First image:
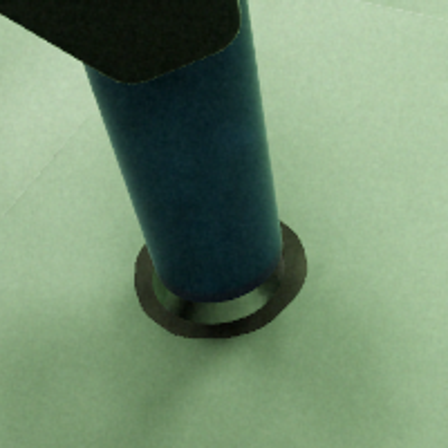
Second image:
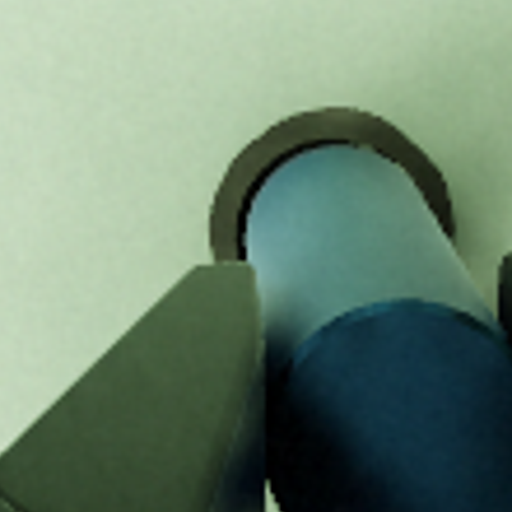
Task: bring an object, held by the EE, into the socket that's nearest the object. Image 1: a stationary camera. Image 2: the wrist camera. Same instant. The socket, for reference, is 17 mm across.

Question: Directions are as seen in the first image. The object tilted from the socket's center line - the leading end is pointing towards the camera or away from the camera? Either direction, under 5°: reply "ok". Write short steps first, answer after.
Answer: Leading end at (218, 253)
20 mm back along its center line: (186, 121)
If it were straight, that would be at (193, 121)
The difference has a component of 1.5 px away from the camera
At about 6.65 px/mm, that's 1.5 / 6.65 = 0.2 mm
Its tail end leans asin(0.2 / 20) = 1° that way, so its leading end points towards the camera
Final answer: ok
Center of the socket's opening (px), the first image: (217, 268)
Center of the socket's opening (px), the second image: (332, 236)
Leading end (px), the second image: (338, 236)
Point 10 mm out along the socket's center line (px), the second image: (341, 259)
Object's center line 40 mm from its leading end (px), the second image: (386, 386)
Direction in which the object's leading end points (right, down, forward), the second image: [-0.05, 0.01, 1.00]
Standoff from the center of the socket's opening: 3.1 mm
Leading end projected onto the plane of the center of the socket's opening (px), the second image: (335, 230)
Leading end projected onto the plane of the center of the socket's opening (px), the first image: (221, 270)
